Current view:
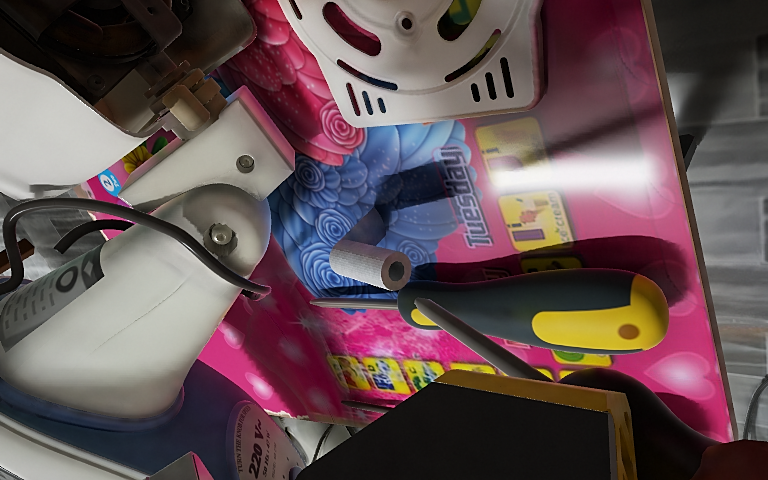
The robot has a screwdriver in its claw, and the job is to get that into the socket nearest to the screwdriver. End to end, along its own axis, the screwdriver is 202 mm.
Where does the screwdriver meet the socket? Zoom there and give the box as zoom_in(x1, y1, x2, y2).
zoom_in(340, 210, 490, 360)
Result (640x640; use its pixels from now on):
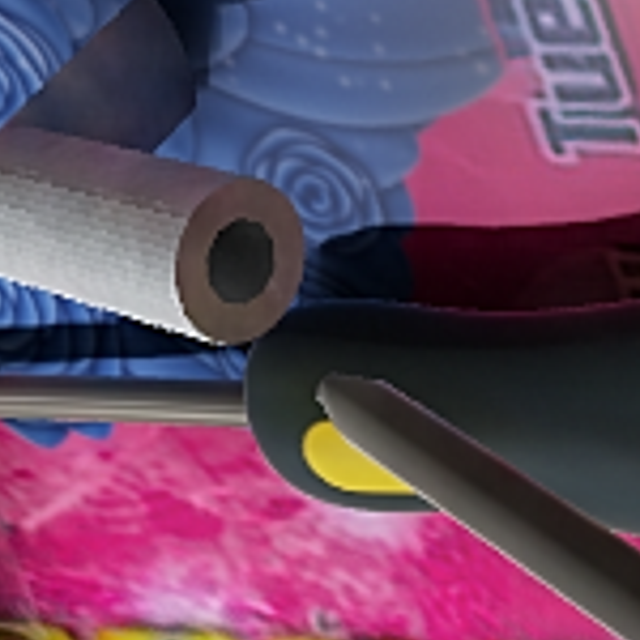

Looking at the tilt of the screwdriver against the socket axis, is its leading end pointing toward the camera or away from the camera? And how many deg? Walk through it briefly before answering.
Leading end at (332, 389)
30 mm back along its center line: (508, 510)
If it were straight, that would be at (570, 464)
The difference has a component of 40.5 px toward the camera
At about 8.24 px/mm, that's 40.5 / 8.24 = 4.9 mm
Its tail end leans asin(4.9 / 30) = 9° that way, so its leading end points away from the camera
Answer: away, 9°

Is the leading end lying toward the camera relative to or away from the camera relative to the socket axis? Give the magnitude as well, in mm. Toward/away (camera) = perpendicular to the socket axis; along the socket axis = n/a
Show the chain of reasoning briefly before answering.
Leading end at (332, 389), socket at (241, 261)
Gap along the axis ≈ 18.7 mm
Pushed straight in, it lands at (206, 349)
Its miss has a component of 8.6 px toward the camera
Scale that way ≈ 7.79 px/mm
Offset = 8.6 / 7.79 = 1.1 mm
Answer: toward, 1.1 mm

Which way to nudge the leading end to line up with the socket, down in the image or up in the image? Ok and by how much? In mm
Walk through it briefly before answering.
Leading end at (332, 389), socket at (241, 261)
Gap along the axis ≈ 18.7 mm
Pushed straight in, it lands at (206, 349)
Its miss has a component of 93.7 px down in the image
Scale that way ≈ 10.24 px/mm
Offset = 93.7 / 10.24 = 9.2 mm
Answer: up, 9.2 mm

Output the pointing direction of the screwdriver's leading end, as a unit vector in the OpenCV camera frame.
[-0.43, -0.24, 0.87]
